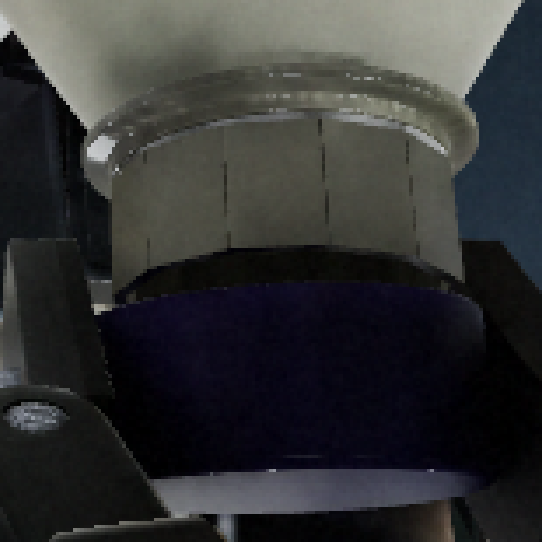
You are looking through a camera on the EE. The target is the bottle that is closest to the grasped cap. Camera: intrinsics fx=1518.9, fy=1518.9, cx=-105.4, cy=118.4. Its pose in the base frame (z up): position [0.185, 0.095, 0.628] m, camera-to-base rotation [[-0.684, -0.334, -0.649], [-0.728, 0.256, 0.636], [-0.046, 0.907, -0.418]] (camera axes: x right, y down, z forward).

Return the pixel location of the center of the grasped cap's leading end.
(268, 324)

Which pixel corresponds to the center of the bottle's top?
(285, 304)

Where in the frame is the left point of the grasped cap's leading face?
(68, 334)

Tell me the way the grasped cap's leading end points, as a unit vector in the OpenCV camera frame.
[0.00, -0.94, 0.34]

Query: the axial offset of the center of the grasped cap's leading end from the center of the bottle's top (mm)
2 mm

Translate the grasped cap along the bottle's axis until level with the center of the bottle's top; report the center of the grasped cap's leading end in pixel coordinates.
(267, 303)

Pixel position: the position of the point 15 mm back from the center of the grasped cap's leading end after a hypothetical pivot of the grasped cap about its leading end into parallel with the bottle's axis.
(277, 472)

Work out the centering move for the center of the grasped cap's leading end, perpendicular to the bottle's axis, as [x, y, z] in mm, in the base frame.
[-1.3, -1.3, 0.0]

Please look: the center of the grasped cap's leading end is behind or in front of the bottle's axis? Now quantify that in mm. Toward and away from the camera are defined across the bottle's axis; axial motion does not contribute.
0 mm

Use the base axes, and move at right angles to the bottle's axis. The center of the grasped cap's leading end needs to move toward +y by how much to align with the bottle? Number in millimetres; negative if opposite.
-1

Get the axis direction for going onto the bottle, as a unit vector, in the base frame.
[0.00, 0.00, -1.00]

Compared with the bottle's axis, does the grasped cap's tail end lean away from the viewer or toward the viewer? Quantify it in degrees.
away, 5°

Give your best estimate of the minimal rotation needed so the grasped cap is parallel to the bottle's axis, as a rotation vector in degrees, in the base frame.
[1, 5, 0]

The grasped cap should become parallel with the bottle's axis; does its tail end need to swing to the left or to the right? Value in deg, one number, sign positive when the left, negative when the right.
+1

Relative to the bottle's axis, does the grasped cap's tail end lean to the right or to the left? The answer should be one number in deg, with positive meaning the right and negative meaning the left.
+1

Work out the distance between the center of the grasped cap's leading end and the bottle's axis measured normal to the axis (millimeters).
2 mm
